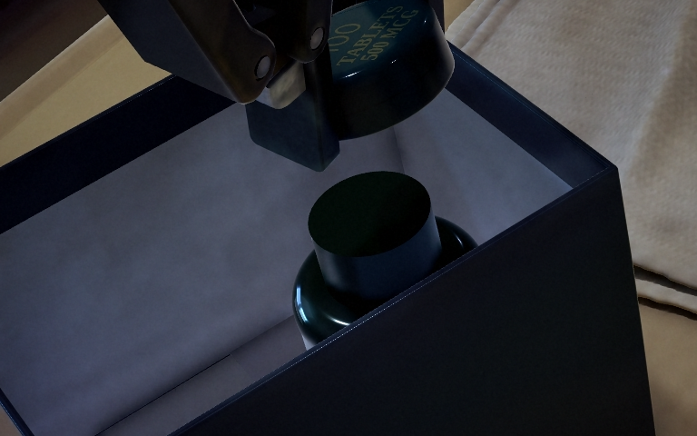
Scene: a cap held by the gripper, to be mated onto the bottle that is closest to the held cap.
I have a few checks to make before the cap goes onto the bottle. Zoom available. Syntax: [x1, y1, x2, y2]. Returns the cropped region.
[250, 0, 610, 360]
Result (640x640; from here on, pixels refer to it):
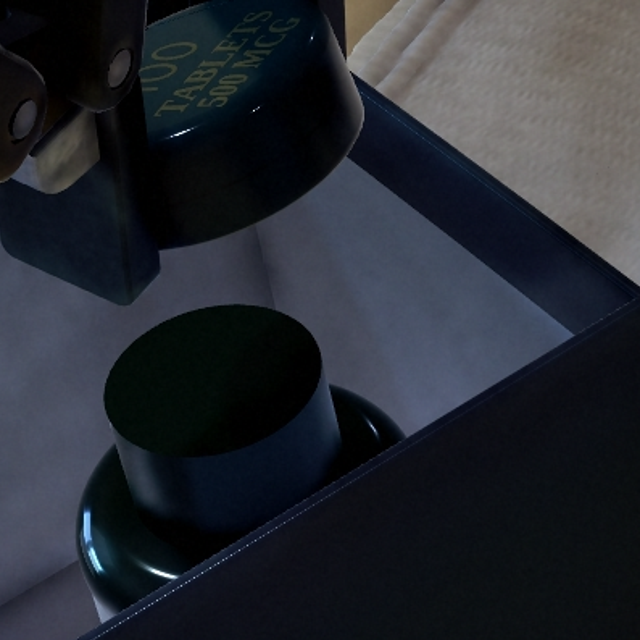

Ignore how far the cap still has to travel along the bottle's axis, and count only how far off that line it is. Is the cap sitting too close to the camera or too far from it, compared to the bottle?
Too far

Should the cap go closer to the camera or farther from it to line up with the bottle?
Closer

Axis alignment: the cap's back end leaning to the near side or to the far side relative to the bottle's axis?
Far side

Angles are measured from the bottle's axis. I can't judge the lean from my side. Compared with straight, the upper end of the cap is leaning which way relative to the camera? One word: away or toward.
away

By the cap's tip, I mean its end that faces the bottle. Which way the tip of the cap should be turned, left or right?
It should be turned to the left.

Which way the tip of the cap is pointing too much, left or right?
It points too much to the right.

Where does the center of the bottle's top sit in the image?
(212, 378)

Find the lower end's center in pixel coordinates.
(228, 165)

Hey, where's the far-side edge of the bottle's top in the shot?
(194, 309)

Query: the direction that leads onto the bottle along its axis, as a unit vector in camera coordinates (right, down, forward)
[0.21, 0.73, 0.65]

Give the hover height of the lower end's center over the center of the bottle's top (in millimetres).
30.7 mm

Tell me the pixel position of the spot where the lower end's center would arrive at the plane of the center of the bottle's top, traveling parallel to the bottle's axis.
(272, 336)

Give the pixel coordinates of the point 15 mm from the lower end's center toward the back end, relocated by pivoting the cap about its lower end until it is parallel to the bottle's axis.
(205, 76)
